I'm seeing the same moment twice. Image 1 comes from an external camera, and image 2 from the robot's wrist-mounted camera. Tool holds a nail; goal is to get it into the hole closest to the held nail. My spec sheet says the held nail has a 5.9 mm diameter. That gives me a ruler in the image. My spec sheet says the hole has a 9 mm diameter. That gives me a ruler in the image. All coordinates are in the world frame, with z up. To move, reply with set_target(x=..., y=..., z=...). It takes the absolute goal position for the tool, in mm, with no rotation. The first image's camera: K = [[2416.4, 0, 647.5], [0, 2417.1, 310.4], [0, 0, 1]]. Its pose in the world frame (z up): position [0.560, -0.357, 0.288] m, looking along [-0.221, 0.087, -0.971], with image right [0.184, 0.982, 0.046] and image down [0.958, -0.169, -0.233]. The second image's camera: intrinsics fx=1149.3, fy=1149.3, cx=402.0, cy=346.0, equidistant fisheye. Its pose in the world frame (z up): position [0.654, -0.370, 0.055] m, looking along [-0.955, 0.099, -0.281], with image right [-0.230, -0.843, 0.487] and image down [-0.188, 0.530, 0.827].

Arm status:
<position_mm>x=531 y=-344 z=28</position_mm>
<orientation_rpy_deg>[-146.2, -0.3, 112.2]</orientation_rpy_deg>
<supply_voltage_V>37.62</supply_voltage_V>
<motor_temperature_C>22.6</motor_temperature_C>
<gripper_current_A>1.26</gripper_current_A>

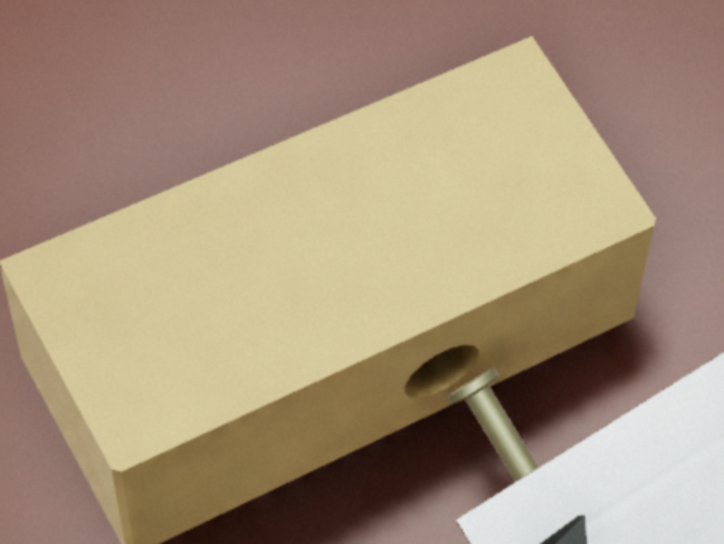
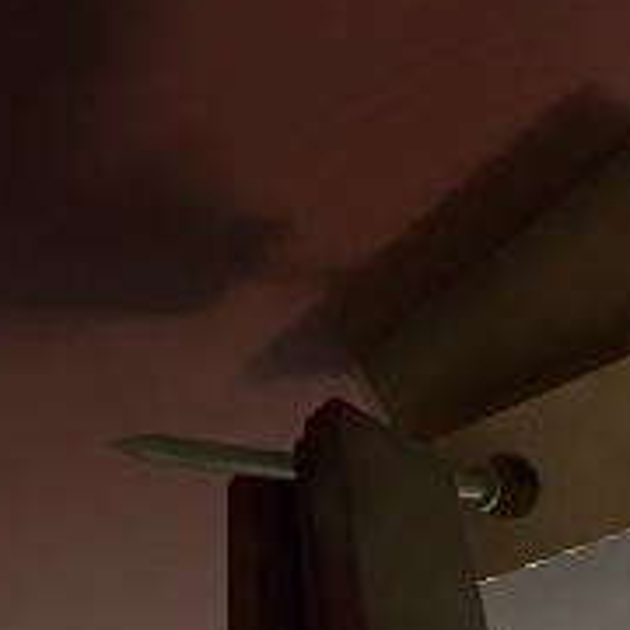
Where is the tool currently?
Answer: x=531 y=-344 z=28
